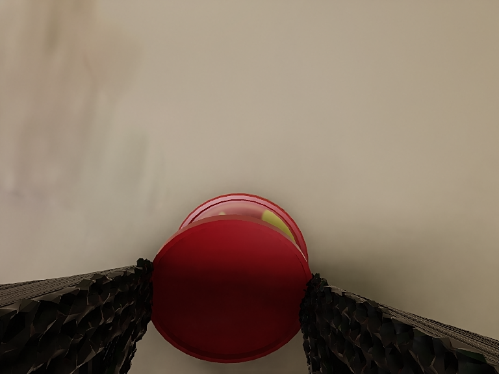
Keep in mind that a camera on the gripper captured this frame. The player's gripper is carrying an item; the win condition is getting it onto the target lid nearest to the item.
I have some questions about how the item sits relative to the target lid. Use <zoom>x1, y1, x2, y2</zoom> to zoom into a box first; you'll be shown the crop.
<zoom>90, 64, 400, 374</zoom>
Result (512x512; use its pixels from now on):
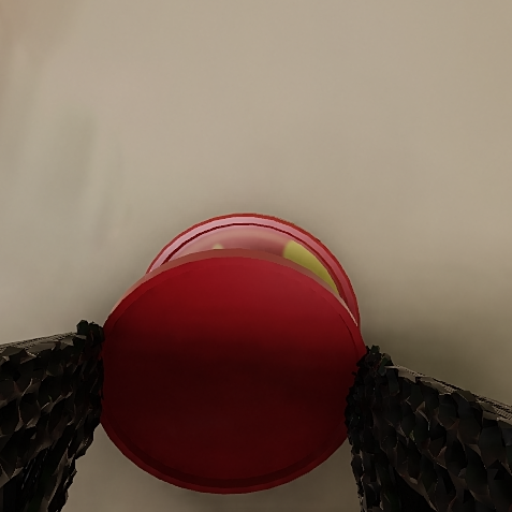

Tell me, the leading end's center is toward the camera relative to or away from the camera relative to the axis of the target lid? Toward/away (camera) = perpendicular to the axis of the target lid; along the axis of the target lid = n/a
away

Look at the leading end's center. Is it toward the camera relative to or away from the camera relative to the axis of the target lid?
away

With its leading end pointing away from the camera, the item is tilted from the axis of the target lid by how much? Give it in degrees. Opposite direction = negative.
-13

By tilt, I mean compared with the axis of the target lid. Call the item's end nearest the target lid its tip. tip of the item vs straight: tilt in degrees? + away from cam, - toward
-13°
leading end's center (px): (231, 370)
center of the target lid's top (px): (244, 328)
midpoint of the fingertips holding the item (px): (231, 377)
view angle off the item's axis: 36°
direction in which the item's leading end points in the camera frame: [-0.05, -0.29, 0.96]
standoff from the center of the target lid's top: 13.7 mm
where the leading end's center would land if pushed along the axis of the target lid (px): (239, 346)
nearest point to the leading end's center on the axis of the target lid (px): (237, 349)
